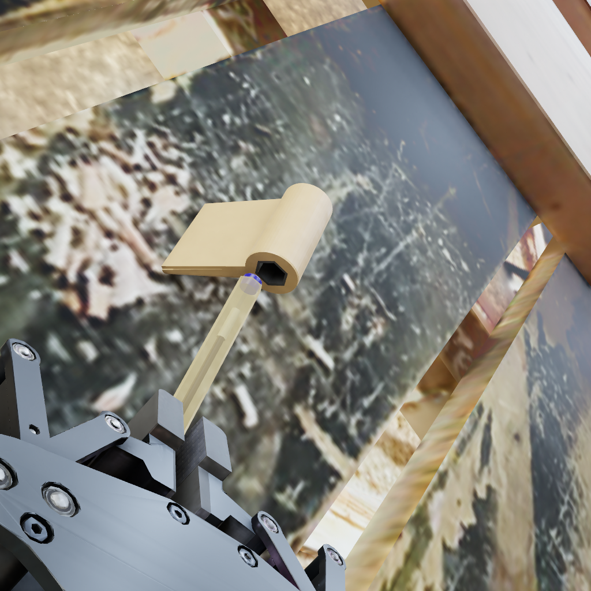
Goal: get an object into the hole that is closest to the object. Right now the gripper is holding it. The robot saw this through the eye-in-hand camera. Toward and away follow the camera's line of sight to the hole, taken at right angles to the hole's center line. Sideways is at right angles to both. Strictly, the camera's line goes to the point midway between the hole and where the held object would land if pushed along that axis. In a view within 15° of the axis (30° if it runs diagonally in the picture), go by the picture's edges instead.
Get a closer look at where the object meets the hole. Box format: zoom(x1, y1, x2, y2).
zoom(160, 180, 310, 330)
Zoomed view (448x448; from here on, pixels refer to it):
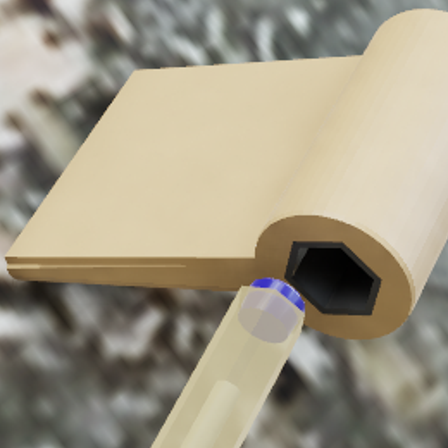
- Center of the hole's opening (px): [332, 278]
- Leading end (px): [279, 294]
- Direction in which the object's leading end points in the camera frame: [0.37, -0.76, 0.53]
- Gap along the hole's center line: 7 mm
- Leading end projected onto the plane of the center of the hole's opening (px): [304, 249]
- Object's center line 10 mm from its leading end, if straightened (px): [240, 365]
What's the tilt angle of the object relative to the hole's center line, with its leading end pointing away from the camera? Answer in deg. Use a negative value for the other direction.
-8
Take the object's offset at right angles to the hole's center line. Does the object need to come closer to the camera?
No.
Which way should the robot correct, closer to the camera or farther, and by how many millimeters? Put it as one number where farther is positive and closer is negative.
+2 mm
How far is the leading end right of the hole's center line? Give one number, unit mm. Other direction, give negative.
-4
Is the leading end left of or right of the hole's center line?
Left
